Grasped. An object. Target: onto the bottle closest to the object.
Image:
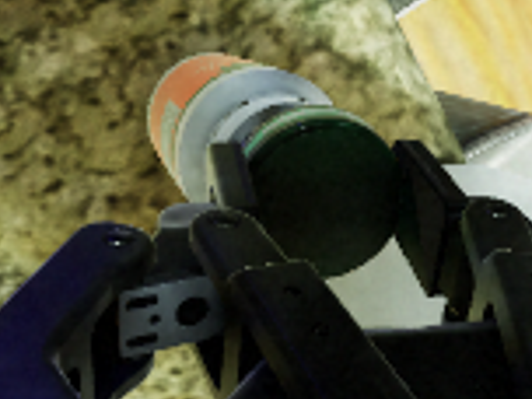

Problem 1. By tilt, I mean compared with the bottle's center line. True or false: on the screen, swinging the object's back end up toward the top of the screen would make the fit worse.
False

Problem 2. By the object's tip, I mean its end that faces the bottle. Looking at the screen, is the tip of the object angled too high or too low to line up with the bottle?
Too high

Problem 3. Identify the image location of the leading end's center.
[312, 183]

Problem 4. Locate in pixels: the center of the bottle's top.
[288, 174]

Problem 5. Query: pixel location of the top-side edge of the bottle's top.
[291, 101]

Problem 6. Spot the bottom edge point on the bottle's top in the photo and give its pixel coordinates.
[284, 243]

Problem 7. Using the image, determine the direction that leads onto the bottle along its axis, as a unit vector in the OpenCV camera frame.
[-0.10, -0.19, 0.98]

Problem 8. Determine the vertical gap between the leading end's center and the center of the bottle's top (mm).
14 mm

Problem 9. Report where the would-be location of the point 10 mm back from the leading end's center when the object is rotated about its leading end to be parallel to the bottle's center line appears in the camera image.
[326, 194]

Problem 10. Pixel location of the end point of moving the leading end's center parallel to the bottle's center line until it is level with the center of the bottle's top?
[294, 171]
